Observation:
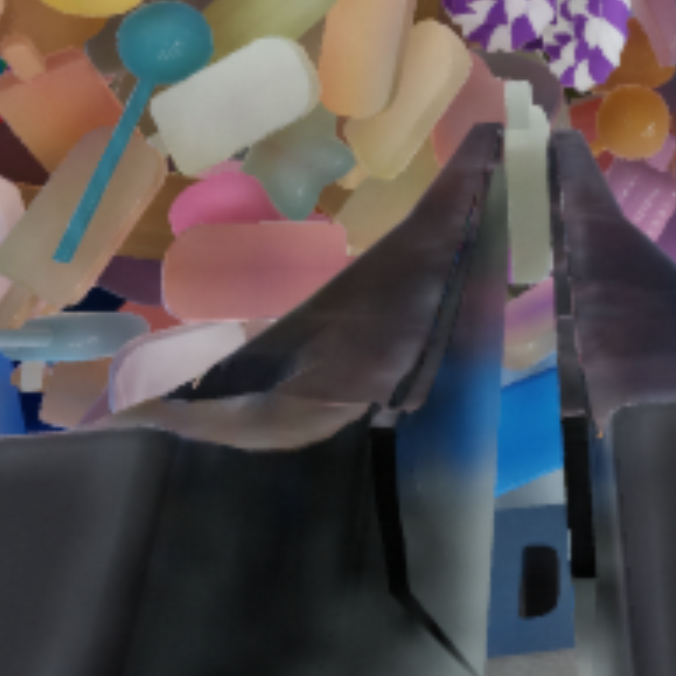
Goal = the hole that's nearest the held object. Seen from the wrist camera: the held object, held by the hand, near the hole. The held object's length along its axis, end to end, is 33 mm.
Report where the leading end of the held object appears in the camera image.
[533, 268]

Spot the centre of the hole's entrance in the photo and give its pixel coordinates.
[539, 579]

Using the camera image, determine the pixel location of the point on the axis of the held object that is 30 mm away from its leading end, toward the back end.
[525, 99]

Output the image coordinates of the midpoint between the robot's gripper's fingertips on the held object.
[526, 118]

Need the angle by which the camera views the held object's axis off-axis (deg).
52 degrees

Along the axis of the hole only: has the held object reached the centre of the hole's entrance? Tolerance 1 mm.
No

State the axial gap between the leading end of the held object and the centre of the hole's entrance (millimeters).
58.0 mm

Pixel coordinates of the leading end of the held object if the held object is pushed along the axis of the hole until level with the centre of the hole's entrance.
[549, 572]

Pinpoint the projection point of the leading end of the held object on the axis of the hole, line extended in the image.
[522, 272]

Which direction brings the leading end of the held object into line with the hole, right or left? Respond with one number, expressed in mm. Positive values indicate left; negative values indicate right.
1.6

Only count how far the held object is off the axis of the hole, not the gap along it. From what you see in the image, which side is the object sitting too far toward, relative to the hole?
The right

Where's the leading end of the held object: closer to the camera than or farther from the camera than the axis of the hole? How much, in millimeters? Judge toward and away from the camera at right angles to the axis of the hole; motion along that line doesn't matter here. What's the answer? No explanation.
Farther, 1.0 mm

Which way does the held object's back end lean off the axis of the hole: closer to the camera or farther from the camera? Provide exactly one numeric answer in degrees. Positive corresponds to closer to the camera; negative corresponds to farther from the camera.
9

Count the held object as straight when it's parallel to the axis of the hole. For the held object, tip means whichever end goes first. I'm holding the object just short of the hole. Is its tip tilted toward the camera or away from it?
Away from the camera.

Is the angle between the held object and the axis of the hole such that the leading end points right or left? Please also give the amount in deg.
0 degrees

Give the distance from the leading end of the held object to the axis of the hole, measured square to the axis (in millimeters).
1.9 mm

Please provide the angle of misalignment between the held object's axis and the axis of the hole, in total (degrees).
9 degrees
